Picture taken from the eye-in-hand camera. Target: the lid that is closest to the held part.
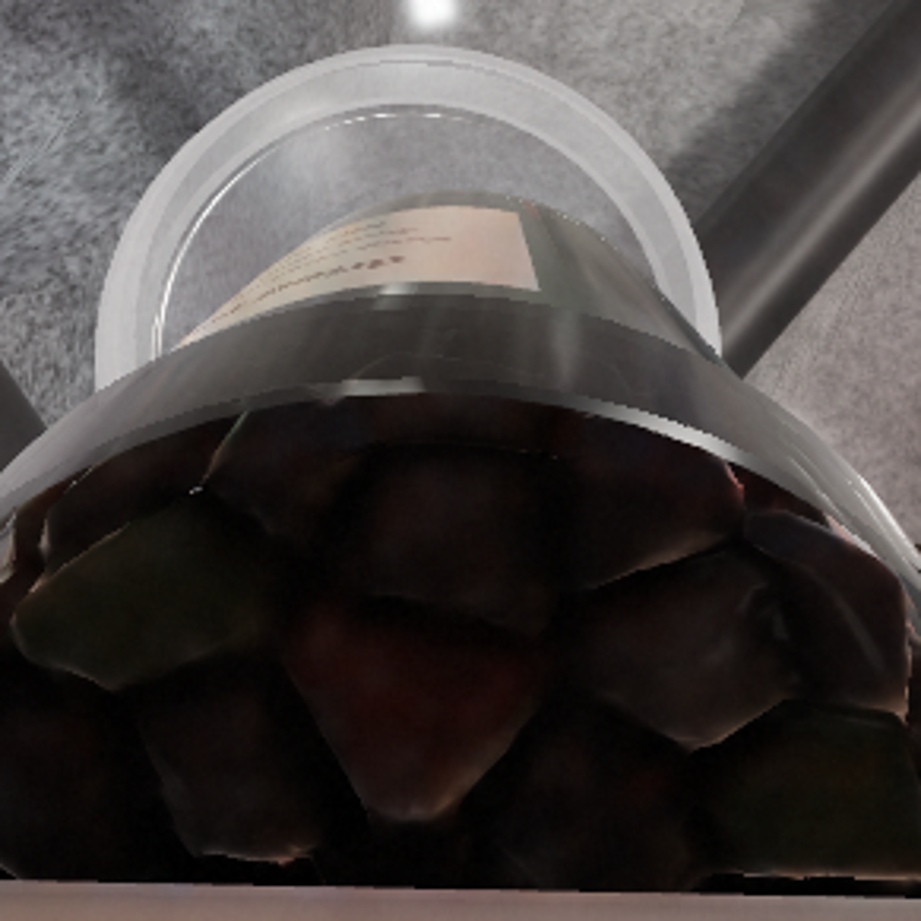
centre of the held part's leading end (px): [459, 418]
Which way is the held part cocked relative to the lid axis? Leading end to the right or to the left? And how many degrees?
2° left
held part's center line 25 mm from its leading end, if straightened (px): [446, 525]
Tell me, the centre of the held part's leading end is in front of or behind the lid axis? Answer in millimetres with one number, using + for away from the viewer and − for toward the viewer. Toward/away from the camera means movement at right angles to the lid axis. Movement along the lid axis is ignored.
3.1
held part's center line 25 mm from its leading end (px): [451, 547]
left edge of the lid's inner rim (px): [137, 317]
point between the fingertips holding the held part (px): [447, 609]
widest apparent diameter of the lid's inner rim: 546 px
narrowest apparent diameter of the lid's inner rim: 532 px
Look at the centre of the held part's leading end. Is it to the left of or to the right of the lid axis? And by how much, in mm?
6.5 mm right
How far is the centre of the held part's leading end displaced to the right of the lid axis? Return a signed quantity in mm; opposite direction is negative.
6.5
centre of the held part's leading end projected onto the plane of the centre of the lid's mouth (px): [460, 408]
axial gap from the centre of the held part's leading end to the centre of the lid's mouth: 2.9 mm
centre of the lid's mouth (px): [408, 370]
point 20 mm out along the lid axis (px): [388, 440]
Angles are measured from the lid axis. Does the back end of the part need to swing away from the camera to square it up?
No
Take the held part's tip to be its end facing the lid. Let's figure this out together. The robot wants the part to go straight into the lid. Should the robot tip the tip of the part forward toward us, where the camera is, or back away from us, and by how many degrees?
Back away from us, 4 degrees.
